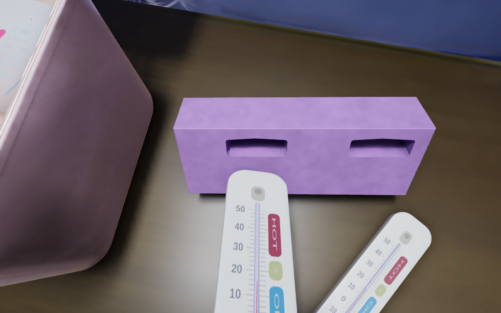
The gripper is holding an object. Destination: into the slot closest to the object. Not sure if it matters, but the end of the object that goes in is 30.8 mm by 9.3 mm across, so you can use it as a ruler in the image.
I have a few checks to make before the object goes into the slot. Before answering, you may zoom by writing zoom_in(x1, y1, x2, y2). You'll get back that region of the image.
zoom_in(130, 43, 400, 313)
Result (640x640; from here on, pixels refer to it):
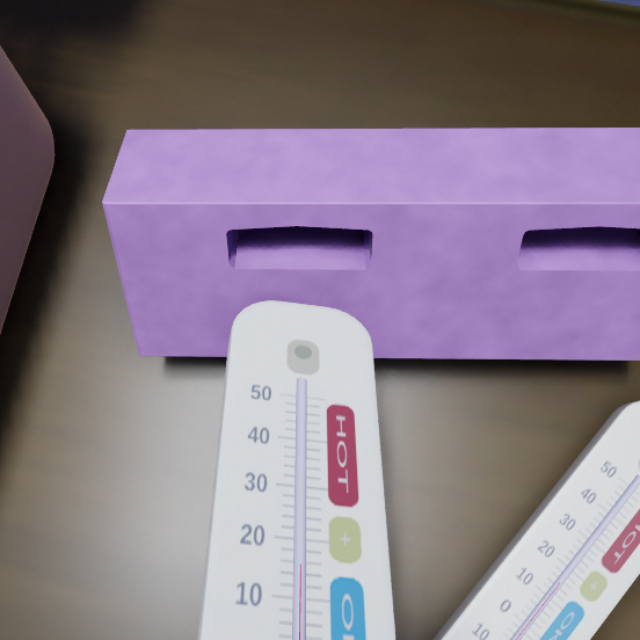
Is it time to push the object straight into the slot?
Not yet. Roll the object 10 degrees counterclockwise, as seen from its back end. Then push it straight in.
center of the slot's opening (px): [299, 248]
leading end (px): [300, 315]
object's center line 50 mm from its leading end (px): [297, 517]
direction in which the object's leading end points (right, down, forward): [0.02, -0.68, 0.73]
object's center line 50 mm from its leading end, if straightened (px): [294, 517]
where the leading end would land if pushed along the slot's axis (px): [302, 249]
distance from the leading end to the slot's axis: 0.8 mm
